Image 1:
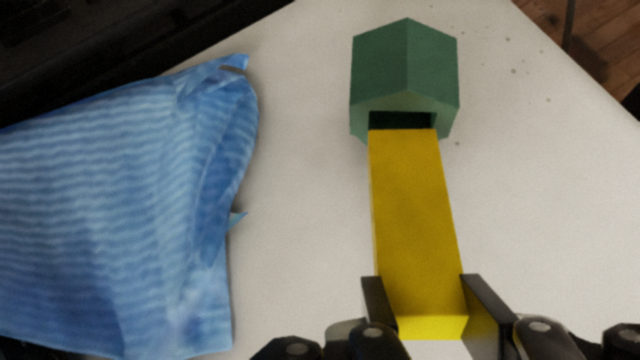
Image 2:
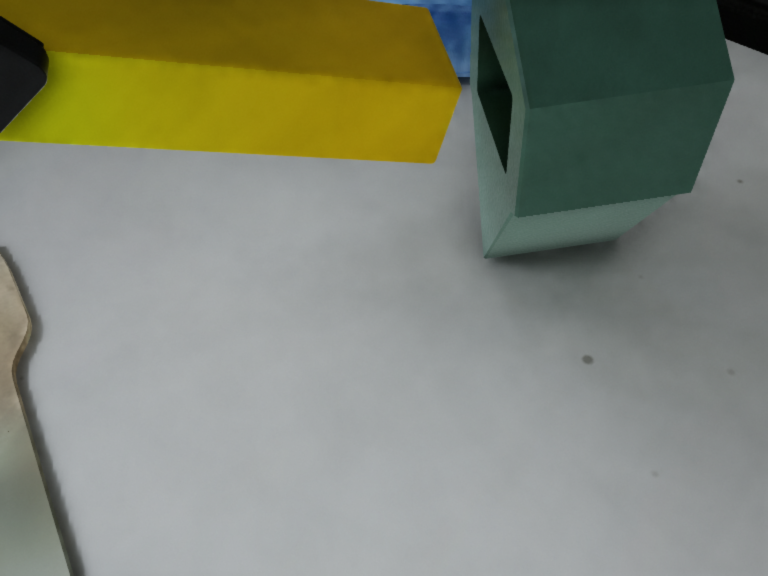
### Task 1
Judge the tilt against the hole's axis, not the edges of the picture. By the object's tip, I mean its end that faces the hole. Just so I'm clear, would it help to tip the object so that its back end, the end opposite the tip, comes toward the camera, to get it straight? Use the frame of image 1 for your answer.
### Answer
No
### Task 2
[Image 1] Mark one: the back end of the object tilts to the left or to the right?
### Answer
right
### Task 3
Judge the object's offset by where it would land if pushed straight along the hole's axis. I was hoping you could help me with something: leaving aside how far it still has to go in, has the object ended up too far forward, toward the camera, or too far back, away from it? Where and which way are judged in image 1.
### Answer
forward
